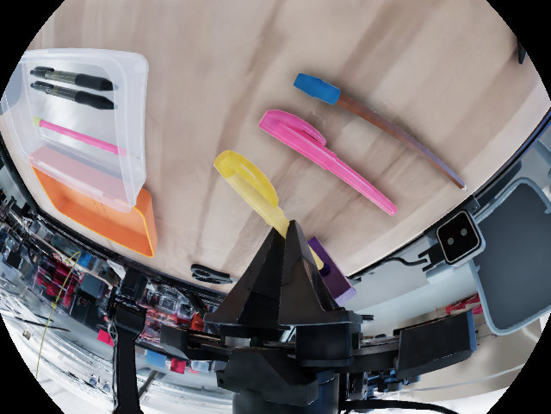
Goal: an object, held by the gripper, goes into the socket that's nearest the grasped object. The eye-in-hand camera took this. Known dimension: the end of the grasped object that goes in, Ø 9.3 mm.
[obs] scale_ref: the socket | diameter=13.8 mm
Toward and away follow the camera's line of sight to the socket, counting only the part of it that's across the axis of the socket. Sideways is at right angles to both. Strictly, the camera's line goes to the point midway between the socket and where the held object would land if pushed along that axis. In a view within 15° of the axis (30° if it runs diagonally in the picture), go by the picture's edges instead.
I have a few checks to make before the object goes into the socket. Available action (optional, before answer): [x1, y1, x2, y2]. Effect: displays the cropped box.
[260, 220, 360, 320]
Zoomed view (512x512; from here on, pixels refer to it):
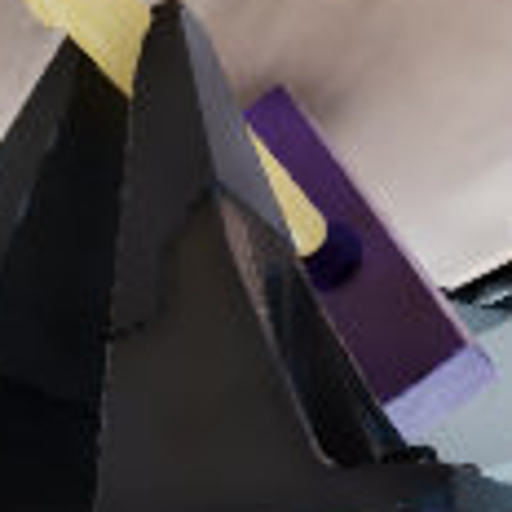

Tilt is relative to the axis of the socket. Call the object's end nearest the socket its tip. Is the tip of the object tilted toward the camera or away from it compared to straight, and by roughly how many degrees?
Away from the camera, 5°

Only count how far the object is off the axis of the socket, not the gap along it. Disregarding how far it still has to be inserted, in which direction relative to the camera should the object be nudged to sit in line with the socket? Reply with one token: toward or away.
toward

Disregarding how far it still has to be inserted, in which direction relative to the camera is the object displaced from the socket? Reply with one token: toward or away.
away

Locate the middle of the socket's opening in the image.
(327, 256)

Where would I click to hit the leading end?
(304, 235)

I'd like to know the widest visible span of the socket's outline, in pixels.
75 px

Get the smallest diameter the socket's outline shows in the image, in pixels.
62 px

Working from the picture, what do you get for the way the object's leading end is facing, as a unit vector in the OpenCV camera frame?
[0.50, 0.58, 0.64]

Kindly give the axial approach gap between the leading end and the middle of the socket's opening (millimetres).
6.2 mm
